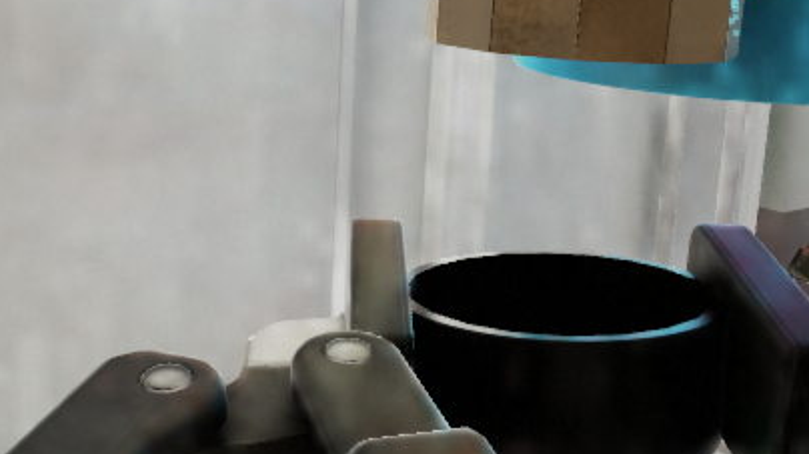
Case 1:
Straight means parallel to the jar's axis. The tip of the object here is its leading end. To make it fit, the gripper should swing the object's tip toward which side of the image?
Right

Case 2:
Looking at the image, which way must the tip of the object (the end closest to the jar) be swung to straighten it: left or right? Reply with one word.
right
